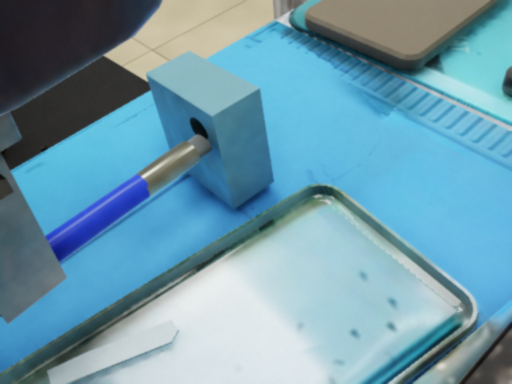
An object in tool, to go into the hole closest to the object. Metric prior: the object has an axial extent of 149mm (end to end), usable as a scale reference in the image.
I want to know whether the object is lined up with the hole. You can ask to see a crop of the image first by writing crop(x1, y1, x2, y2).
crop(120, 90, 260, 230)
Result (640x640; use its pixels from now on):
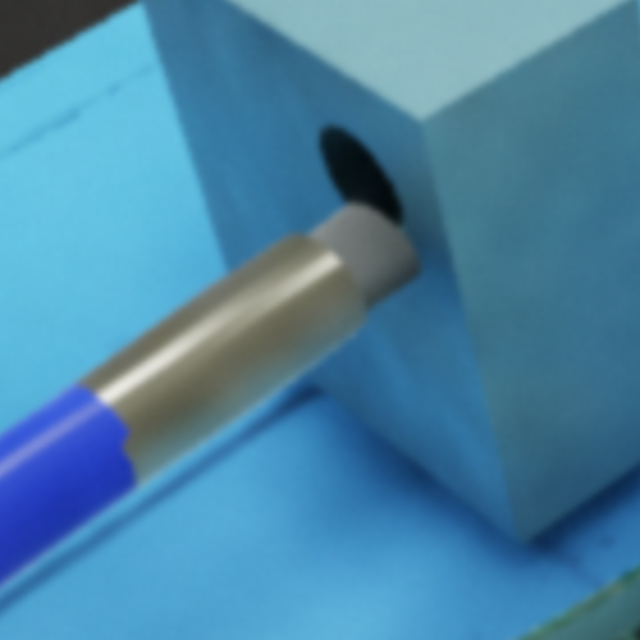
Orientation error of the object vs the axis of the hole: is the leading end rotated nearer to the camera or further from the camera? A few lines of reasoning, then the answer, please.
If it were straight, the object would be seen about 68° from end-on
It's seen about 62° from end-on
Its rear end leans 68 - 62 = 6° nearer to the camera, so its leading end points further from the camera
=> further
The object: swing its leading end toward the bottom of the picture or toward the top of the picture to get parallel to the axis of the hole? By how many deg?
down, 3°
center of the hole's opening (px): (362, 184)
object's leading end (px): (382, 241)
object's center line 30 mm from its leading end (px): (72, 459)
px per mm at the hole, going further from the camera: 4.9
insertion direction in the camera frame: [0.76, -0.52, 0.40]
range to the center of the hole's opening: 19.0 cm
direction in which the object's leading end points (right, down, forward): [0.67, -0.55, 0.49]
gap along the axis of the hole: 1.8 mm
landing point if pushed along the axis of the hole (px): (401, 229)
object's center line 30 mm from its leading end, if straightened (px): (47, 445)
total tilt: 7°
